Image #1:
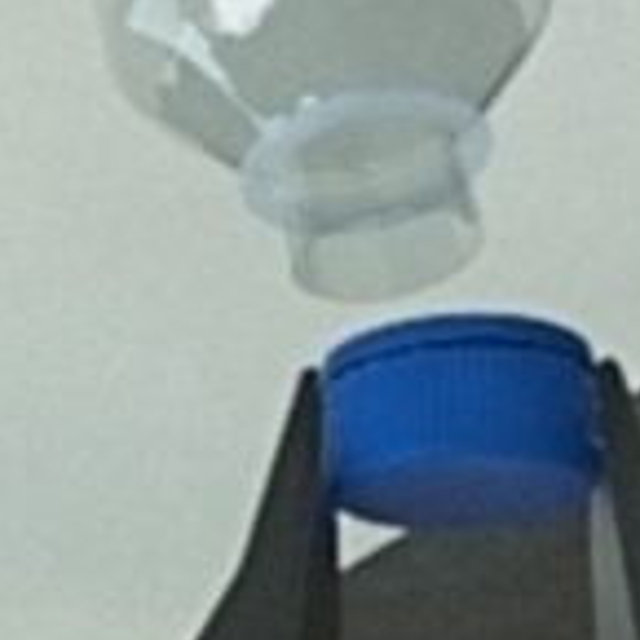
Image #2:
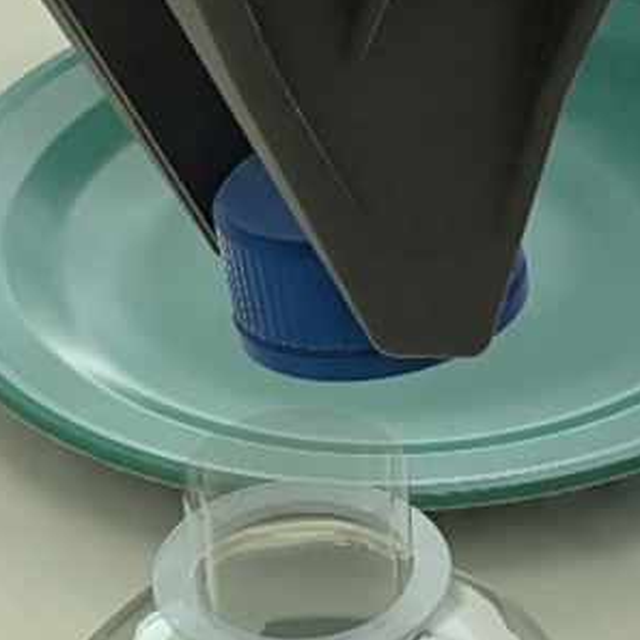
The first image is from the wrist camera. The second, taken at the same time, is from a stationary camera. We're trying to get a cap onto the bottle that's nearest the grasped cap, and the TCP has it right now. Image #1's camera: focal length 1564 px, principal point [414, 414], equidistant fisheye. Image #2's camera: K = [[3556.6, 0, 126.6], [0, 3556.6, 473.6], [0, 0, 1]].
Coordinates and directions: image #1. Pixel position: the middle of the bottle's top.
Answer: [388, 254]
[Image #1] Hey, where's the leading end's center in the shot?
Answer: [456, 364]
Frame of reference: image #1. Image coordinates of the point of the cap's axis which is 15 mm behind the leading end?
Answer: [465, 496]
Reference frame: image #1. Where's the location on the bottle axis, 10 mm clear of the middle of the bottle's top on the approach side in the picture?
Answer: [406, 328]
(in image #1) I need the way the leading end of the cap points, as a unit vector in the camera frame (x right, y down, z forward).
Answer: [-0.05, -0.94, 0.33]
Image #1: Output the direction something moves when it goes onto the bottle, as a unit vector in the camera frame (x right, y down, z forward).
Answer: [-0.21, -0.90, 0.38]
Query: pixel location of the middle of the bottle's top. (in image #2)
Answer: [295, 475]
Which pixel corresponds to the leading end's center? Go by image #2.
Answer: [382, 307]
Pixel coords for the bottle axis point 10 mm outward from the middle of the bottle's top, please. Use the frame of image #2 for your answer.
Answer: [290, 398]
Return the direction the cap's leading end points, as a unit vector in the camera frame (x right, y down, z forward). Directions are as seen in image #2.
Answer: [0.21, 0.85, 0.49]
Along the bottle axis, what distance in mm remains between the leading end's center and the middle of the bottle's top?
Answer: 20 mm
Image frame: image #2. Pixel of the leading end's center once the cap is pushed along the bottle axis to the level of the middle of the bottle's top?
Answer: [389, 464]
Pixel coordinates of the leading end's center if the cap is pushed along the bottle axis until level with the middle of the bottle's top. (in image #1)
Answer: [417, 210]
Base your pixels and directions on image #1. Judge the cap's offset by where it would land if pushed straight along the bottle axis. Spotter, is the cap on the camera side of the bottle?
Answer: Yes
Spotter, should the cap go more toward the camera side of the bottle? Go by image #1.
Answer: No
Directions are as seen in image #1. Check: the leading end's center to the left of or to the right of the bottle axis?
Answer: Right
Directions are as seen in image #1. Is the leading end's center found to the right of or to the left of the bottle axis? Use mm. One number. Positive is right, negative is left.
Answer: 5
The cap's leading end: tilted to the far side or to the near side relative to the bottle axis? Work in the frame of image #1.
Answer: Near side
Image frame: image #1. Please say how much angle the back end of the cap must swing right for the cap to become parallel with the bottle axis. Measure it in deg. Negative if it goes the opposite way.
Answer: 10
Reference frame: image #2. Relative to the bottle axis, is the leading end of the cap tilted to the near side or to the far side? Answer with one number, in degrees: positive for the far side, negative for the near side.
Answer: -7
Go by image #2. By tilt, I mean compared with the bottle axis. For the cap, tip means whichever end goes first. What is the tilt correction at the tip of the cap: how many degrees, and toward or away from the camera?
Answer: 7° away from the camera
